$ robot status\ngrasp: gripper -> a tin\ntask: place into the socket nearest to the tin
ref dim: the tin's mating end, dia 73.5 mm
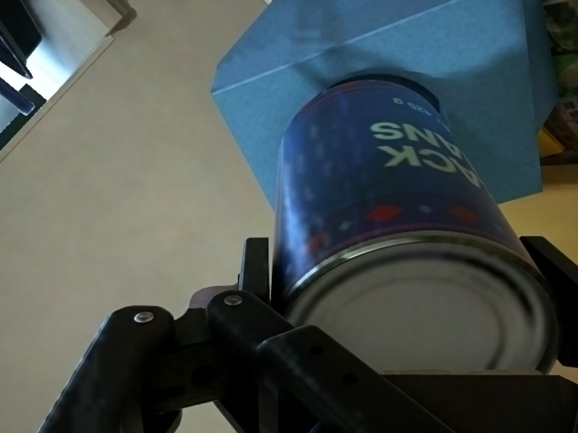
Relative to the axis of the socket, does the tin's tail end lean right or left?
Right
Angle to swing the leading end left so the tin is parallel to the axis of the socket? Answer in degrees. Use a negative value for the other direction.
-1.8
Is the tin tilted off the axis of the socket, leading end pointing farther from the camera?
Yes
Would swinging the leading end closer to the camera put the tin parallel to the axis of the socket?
Yes
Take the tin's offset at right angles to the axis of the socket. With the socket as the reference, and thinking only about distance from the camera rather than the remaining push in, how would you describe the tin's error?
Closer to the camera than the target
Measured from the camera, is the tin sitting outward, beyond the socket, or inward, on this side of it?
Inward
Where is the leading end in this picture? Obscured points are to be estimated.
(362, 163)
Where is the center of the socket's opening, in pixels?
(369, 149)
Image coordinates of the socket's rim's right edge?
(450, 131)
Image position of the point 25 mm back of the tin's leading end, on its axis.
(369, 191)
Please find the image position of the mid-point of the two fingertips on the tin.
(385, 253)
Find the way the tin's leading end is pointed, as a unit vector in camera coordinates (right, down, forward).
[0.01, -0.55, 0.84]
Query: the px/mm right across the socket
2.1
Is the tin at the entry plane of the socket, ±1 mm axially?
No
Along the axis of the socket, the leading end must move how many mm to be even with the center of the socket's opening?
29.4 mm
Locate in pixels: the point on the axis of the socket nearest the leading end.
(376, 185)
